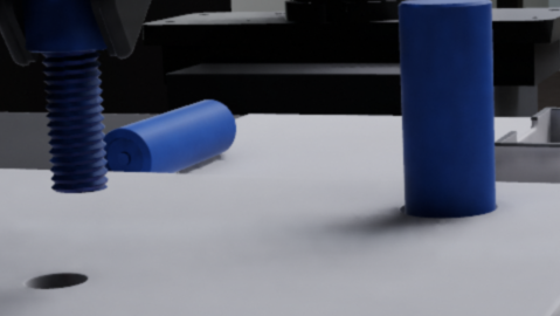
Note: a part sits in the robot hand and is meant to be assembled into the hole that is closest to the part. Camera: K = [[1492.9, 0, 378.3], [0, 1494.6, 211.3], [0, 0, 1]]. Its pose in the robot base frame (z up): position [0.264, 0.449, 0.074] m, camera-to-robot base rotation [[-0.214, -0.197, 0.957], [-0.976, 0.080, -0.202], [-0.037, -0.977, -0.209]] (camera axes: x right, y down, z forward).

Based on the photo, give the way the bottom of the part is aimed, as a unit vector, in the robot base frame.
[-0.01, 0.01, -1.00]
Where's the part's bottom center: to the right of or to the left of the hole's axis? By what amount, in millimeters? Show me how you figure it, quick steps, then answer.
Bottom at [80, 188], hole at [56, 280]
Gap along the axis ≈ 14.0 mm
Pushed straight in, it lands at [87, 282]
Its miss has a component of 31.4 px to the right
Scale that way ≈ 6.95 px/mm
Offset = 31.4 / 6.95 = 4.5 mm
So: right, 4.5 mm
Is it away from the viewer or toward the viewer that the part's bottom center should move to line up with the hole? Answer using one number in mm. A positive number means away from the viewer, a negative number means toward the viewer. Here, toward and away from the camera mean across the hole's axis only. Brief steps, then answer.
Bottom at [80, 188], hole at [56, 280]
Gap along the axis ≈ 14.0 mm
Pushed straight in, it lands at [87, 282]
Its miss has a component of 4.8 px toward the viewer
Scale that way ≈ 1.65 px/mm
Offset = 4.8 / 1.65 = 2.9 mm
So: 2.9
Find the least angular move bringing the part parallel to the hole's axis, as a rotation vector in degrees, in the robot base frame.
[-1, -1, 0]
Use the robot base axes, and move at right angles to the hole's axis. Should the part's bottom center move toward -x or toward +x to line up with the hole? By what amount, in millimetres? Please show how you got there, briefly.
Move to the right ≈ -4.5 mm, along [0.00, -1.00, 0.00]
Move away from the viewer ≈ 2.9 mm, along [1.00, 0.00, 0.00]
x: -4.5 × 0.0 + 2.9 × 1.0 = 2.9 mm
So: +x, 2.9 mm
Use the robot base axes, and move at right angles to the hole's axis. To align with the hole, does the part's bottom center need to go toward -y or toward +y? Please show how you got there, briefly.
Move to the right ≈ -4.5 mm, along [0.00, -1.00, 0.00]
Move away from the viewer ≈ 2.9 mm, along [1.00, 0.00, 0.00]
y: -4.5 × -1.0 + 2.9 × 0.0 = 4.5 mm
So: +y
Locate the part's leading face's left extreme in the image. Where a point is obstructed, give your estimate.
[51, 190]
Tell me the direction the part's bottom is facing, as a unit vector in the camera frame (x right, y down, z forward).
[0.03, 0.98, 0.20]
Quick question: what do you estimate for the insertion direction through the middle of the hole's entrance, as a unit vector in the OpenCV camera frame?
[0.04, 0.98, 0.21]
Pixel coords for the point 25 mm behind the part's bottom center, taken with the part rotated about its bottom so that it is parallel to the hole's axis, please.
[66, 14]
